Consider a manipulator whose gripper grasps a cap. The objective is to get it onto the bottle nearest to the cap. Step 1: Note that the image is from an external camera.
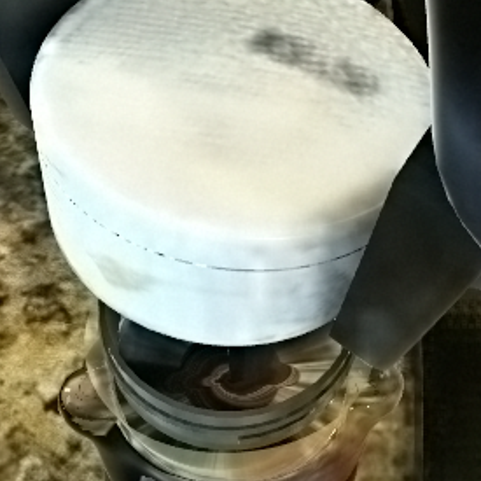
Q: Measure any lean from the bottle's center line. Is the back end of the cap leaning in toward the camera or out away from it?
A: toward

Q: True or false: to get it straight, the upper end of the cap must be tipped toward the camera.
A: False

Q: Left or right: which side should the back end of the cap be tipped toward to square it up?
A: Left

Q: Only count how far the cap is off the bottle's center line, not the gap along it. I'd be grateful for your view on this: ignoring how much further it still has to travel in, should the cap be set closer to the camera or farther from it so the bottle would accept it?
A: closer

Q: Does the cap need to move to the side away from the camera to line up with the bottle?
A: No

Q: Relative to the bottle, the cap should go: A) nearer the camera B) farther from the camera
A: A
